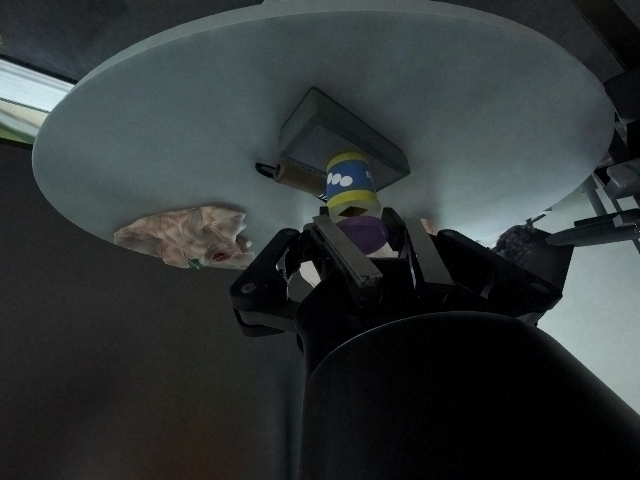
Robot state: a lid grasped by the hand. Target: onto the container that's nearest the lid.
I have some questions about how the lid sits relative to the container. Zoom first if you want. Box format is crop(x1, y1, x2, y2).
crop(310, 180, 410, 280)
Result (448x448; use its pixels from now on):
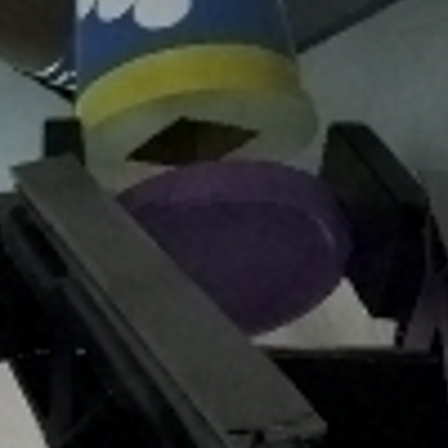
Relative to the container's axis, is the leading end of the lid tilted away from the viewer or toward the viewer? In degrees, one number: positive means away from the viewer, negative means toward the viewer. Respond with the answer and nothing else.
+19
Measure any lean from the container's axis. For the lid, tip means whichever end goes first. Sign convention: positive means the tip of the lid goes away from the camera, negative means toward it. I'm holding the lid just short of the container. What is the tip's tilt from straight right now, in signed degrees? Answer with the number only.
19
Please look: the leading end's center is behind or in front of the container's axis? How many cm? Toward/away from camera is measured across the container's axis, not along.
0.2 cm in front
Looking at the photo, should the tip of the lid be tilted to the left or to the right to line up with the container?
To the right.
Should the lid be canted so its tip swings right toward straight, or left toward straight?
Right
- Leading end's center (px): (206,252)
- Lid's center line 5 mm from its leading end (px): (210,274)
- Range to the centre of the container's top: 17.2 cm
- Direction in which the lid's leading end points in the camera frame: [-0.05, -0.81, 0.58]
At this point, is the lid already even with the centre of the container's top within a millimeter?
No
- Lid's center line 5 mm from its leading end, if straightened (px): (209,278)
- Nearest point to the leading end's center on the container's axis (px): (205,255)
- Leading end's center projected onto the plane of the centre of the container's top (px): (193,144)
